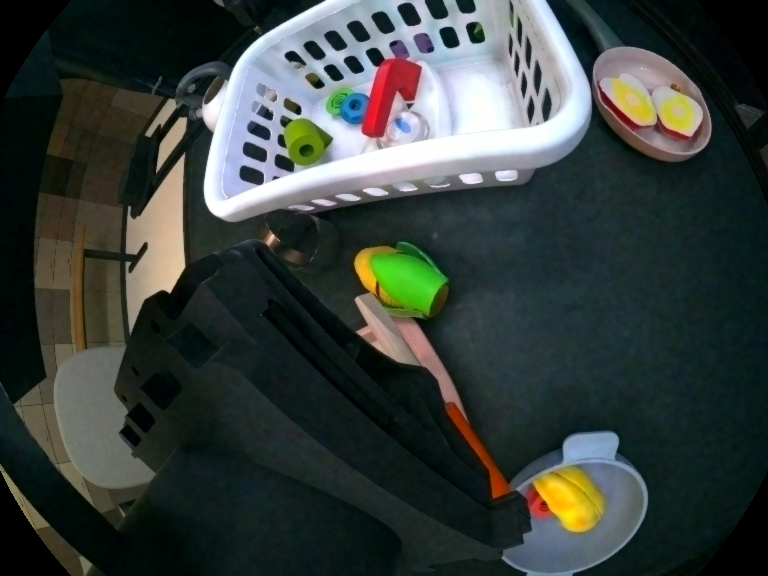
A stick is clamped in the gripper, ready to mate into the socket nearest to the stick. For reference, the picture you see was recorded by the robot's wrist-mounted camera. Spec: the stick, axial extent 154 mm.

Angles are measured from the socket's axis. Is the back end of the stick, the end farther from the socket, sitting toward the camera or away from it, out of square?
Away from it
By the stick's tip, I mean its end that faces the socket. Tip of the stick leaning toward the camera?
Yes
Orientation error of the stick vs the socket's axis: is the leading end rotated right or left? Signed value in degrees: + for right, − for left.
-10
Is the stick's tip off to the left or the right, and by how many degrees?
The left, 10°
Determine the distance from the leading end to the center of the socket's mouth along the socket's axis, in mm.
156.5
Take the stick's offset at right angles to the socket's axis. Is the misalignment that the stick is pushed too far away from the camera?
Yes
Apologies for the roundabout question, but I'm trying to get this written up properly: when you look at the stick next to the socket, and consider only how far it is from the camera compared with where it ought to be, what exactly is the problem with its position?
It's too far from the camera
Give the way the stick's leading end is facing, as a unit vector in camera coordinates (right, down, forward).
[-0.54, -0.83, 0.18]
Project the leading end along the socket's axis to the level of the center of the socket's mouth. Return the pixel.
[307, 152]
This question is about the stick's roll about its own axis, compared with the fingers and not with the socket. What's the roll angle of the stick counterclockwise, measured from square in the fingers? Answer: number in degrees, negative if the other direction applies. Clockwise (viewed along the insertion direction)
13
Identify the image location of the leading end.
[362, 295]
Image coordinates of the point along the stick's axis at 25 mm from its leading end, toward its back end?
[387, 334]
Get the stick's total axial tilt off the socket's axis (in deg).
21
